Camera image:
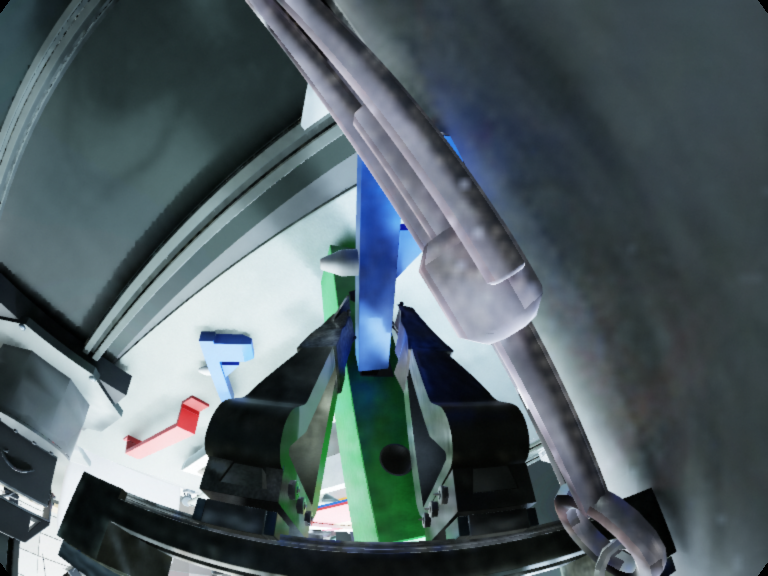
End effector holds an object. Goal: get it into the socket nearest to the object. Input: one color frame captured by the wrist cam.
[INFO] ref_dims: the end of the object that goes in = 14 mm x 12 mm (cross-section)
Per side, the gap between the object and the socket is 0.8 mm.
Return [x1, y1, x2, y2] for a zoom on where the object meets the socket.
[300, 240, 450, 390]
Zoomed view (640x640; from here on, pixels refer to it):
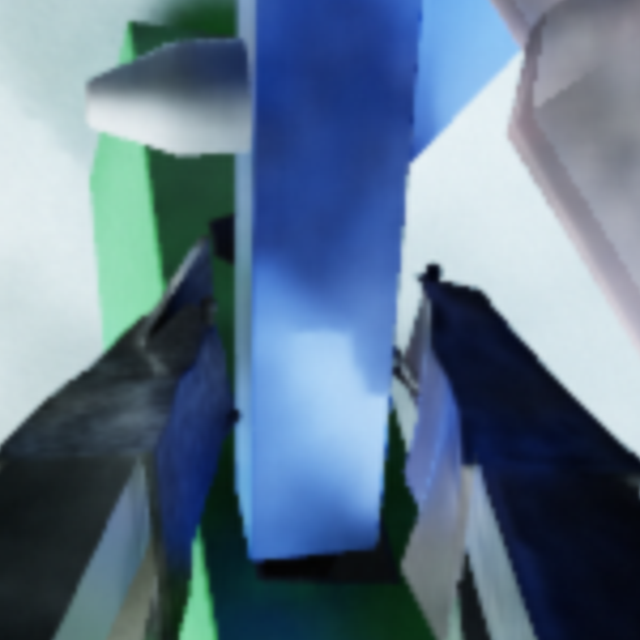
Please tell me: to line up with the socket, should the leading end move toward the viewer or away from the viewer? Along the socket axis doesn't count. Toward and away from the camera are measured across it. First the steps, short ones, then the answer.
Leading end at (305, 517), socket at (318, 530)
Gap along the axis ≈ 4.8 mm
Pushed straight in, it lands at (293, 542)
Its miss has a component of 21.0 px toward the viewer
Scale that way ≈ 6.47 px/mm
Offset = 21.0 / 6.47 = 3.2 mm
=> away
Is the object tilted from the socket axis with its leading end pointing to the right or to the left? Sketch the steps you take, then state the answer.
Leading end at (305, 517)
50 mm back along its center line: (321, 129)
If it were straight, that would be at (459, 171)
The difference has a component of 143.7 px to the left
At about 11.11 px/mm, that's 143.7 / 11.11 = 12.9 mm
Its rear end leans asin(12.9 / 50) = 15° that way, so its leading end points to the right
=> right
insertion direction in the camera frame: [-0.30, 0.76, 0.58]
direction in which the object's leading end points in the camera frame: [-0.05, 0.84, 0.55]
